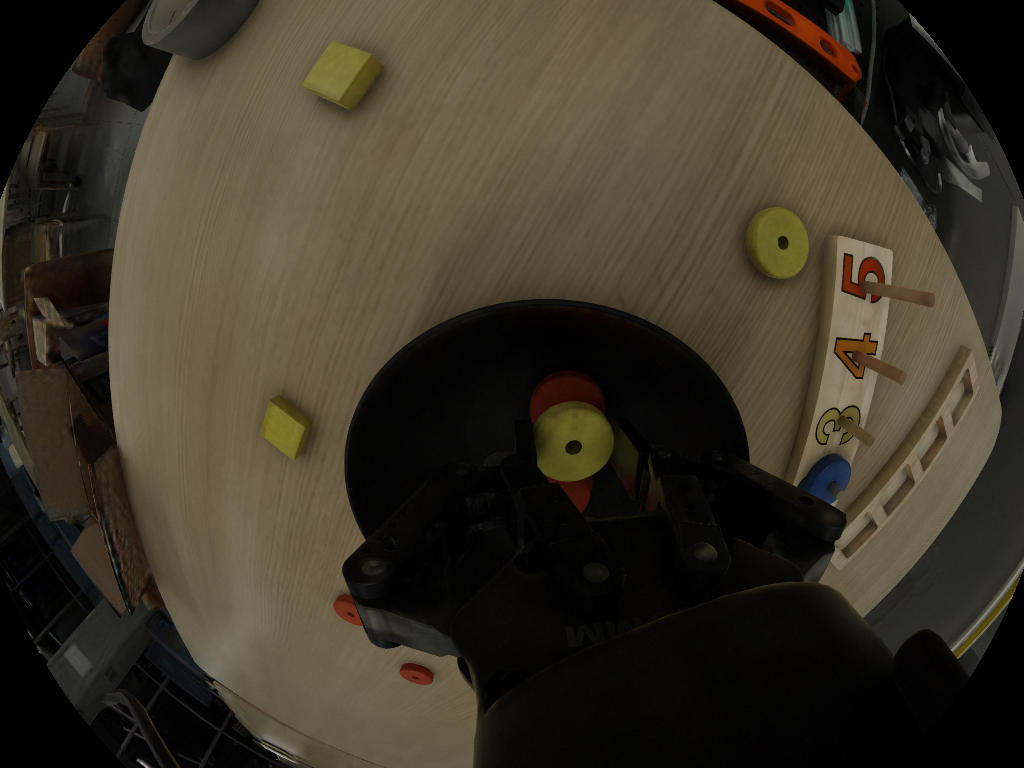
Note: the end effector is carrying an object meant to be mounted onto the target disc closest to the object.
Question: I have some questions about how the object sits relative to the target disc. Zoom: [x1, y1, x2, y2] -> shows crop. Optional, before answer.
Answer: [470, 330, 650, 510]
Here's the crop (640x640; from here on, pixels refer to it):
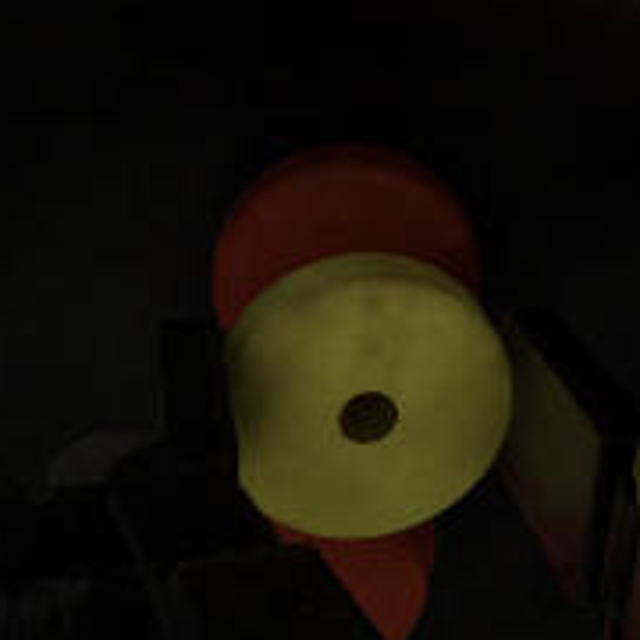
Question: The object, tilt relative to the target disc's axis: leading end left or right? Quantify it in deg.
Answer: 8° left
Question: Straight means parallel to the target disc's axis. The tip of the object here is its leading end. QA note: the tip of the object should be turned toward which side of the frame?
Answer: Right
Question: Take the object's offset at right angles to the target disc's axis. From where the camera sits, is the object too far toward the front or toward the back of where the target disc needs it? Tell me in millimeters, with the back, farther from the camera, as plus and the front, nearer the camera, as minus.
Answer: +7 mm
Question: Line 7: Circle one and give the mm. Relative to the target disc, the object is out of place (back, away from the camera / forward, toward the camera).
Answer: Back, away from the camera, 7 mm
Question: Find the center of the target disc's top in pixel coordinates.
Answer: (348, 291)
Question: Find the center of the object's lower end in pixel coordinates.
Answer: (355, 380)
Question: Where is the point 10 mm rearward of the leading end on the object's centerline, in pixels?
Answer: (369, 419)
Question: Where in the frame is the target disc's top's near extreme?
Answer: (335, 166)
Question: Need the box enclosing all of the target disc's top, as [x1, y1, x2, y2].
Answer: [216, 166, 478, 408]
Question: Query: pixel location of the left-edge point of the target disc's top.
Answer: (217, 305)
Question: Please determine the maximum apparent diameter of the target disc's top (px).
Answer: 263
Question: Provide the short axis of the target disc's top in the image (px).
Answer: 240
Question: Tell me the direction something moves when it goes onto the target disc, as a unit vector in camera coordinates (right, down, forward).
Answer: [0.10, -0.34, 0.94]
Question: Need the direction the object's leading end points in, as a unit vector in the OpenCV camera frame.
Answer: [-0.04, -0.35, 0.93]
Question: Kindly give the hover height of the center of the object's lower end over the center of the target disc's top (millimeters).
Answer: 13
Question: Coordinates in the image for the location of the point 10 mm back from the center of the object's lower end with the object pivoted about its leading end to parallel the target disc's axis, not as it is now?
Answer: (358, 418)
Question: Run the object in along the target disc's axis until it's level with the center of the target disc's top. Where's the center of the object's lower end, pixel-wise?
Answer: (351, 336)
